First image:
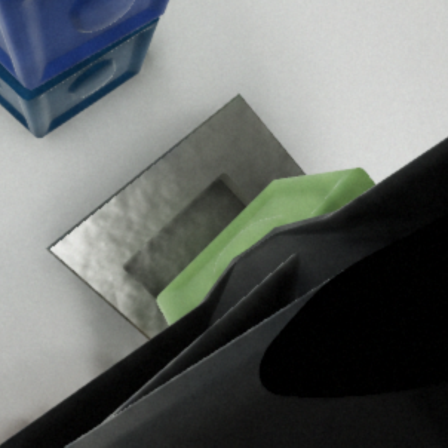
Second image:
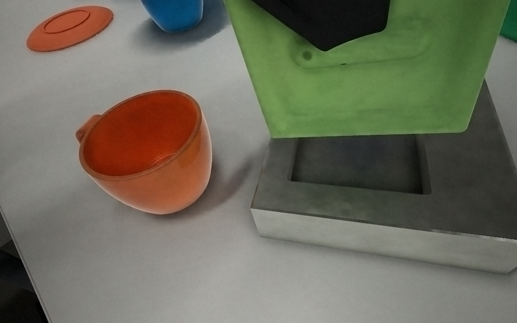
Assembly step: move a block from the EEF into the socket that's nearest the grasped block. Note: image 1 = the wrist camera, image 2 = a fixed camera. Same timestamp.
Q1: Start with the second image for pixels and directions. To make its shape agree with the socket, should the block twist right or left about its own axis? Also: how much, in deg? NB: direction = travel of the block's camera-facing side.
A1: 1° left

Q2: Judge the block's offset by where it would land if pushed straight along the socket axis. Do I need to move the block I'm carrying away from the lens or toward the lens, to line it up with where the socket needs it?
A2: I need to move it away from the lens.

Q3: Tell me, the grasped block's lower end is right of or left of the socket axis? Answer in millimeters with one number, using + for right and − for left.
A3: -1.8

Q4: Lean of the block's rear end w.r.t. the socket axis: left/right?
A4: left

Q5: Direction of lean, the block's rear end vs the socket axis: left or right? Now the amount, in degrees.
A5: 7° left

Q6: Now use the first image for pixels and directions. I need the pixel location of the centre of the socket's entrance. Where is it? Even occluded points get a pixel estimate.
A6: (223, 261)

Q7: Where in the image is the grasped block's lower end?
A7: (272, 286)

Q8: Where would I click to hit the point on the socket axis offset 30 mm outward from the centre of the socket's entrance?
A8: (251, 264)

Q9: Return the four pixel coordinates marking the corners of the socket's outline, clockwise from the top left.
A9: (120, 266), (225, 170), (302, 257), (221, 359)

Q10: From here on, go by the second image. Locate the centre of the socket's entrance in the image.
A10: (356, 137)

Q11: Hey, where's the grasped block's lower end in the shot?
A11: (358, 80)

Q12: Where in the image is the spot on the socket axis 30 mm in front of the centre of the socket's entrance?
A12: (363, 83)

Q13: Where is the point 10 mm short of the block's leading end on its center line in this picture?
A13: (357, 55)

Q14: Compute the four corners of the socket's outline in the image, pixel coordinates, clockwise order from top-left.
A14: (303, 96), (419, 99), (431, 195), (285, 180)

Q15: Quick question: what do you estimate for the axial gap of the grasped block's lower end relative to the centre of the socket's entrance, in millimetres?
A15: 37.4

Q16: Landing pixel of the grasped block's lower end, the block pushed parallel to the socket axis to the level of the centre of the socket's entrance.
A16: (350, 151)

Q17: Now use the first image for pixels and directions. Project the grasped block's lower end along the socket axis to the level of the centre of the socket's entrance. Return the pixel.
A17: (233, 279)

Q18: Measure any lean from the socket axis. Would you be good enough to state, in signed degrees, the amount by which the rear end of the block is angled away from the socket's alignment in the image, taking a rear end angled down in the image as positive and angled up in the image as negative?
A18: +6°

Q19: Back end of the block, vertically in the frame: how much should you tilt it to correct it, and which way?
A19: 6°, up
